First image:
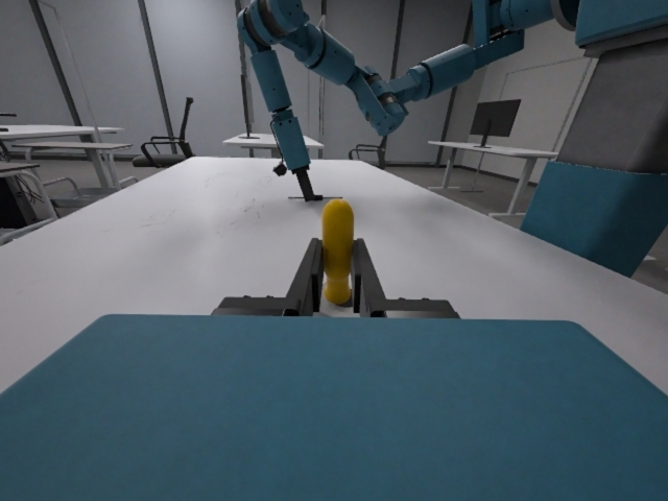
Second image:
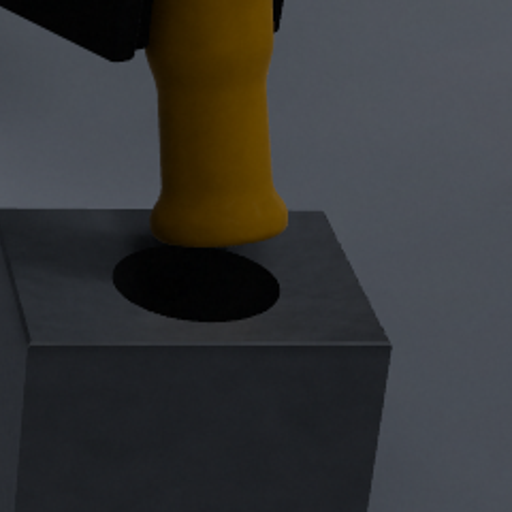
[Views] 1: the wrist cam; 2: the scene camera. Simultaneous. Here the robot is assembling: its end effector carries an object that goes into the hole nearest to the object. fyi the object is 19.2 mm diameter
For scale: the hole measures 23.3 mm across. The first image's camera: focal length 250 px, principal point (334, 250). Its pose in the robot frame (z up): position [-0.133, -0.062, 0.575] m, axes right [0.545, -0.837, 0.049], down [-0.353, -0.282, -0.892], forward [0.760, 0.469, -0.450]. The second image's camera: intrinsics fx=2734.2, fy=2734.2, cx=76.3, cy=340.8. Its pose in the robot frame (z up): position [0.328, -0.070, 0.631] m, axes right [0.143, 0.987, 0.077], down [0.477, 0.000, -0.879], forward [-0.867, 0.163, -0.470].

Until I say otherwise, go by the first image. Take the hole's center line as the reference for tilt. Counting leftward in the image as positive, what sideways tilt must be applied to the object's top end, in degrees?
-2°
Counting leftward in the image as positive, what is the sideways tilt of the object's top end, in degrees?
2°
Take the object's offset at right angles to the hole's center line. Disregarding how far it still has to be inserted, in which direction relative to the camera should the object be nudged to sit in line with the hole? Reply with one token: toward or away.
away
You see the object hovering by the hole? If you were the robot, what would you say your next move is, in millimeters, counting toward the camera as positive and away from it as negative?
-2.9 mm
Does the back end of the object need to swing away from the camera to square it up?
Yes
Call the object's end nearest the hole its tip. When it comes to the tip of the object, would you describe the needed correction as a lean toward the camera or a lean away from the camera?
Toward
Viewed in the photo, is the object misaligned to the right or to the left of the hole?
Left
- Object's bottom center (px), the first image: (337, 293)
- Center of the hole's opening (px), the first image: (345, 297)
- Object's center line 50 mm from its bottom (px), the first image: (337, 240)
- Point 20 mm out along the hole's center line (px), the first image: (347, 274)
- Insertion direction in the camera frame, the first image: [-0.05, 0.89, 0.45]
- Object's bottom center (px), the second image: (219, 234)
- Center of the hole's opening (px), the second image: (196, 282)
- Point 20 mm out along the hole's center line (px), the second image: (210, 150)
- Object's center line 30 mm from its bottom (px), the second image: (207, 19)
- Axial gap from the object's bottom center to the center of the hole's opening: 4.7 mm
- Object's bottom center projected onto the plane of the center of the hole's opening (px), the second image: (216, 265)
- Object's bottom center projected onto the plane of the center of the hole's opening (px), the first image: (337, 299)
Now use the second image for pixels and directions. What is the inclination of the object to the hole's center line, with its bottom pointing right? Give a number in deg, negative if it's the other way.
9
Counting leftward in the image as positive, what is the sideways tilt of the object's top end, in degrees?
9°
